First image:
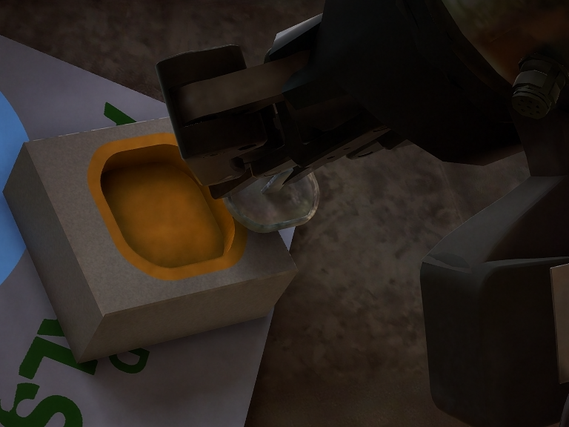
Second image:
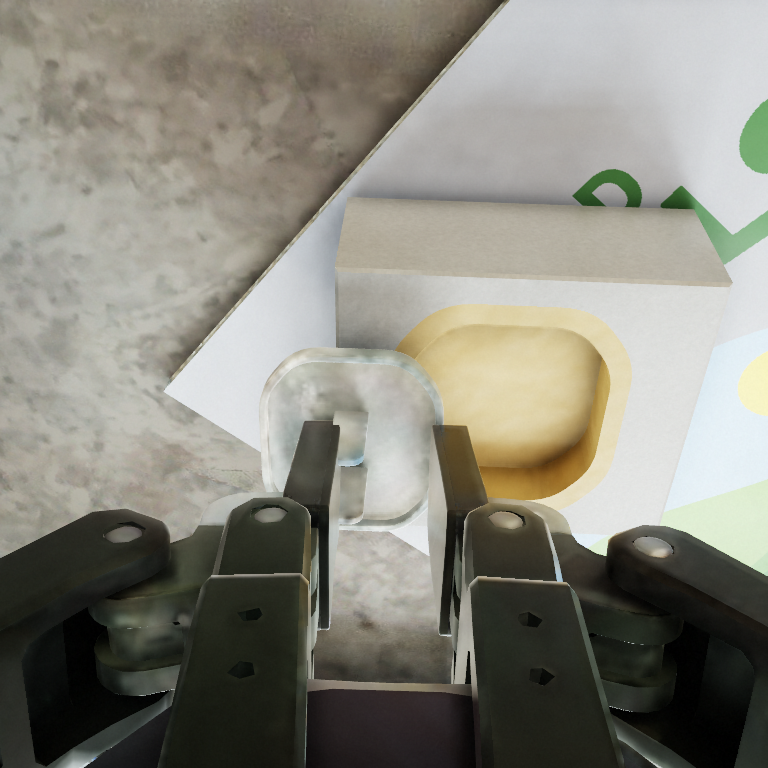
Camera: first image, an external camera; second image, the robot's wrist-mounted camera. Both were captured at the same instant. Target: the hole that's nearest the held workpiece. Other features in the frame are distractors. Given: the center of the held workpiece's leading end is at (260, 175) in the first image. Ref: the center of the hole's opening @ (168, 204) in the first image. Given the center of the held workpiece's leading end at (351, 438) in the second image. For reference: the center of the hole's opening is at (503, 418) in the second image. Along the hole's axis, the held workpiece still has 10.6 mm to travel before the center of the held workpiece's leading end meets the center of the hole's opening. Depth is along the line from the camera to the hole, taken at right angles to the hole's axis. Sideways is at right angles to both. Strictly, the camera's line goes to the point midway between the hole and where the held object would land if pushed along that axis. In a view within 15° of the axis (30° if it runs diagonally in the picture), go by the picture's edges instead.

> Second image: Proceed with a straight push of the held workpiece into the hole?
No. Tilt the held workpiece's rear end 7.2 deg further from the camera, pivoting on its leading end. Move the held workpiece 30 mm to the right and 4 mm further from the camera. Then push it straight in.
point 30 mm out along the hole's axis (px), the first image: (198, 150)
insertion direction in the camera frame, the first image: [-0.36, 0.54, 0.76]
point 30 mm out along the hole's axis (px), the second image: (514, 529)
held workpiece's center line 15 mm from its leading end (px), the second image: (346, 486)
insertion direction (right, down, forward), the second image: [0.05, -0.60, 0.80]
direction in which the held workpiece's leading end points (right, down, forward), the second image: [0.03, -0.50, 0.87]
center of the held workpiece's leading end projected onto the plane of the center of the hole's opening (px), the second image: (356, 403)
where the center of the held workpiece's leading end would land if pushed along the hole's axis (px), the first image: (249, 193)
